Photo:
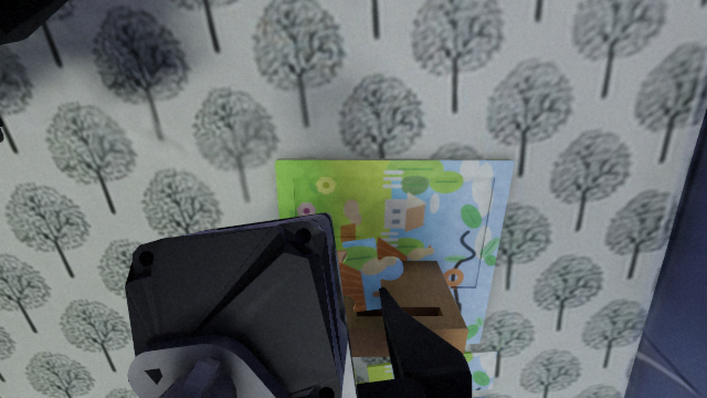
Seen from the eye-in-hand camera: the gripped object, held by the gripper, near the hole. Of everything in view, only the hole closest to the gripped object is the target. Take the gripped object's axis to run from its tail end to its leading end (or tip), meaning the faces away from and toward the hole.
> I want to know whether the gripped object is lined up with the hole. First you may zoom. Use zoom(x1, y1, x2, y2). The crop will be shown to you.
zoom(230, 78, 550, 398)
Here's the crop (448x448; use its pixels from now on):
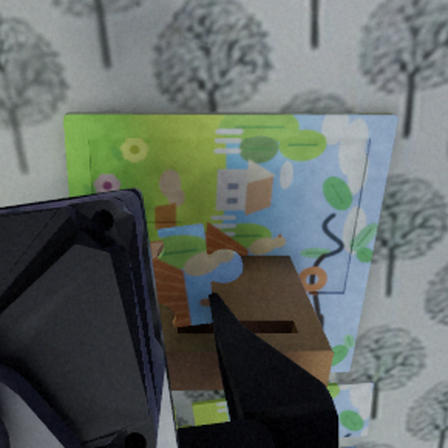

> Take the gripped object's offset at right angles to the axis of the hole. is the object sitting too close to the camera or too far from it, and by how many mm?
too close to the camera, 11.8 mm

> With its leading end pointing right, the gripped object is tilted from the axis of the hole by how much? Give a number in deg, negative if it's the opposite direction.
8

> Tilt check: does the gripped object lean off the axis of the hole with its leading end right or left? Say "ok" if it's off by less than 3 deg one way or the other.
Right

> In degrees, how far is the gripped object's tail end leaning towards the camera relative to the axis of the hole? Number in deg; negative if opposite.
3

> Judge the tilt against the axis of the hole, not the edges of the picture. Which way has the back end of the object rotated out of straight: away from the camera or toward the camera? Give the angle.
Toward the camera, 3°
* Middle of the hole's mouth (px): x=237, y=326
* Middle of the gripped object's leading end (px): x=159, y=328
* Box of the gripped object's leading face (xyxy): [104, 319, 215, 336]
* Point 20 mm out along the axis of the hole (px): x=240, y=284
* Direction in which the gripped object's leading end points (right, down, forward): [0.11, 0.90, 0.42]
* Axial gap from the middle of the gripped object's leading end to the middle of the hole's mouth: 6.3 mm
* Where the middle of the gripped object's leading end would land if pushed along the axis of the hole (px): x=159, y=341
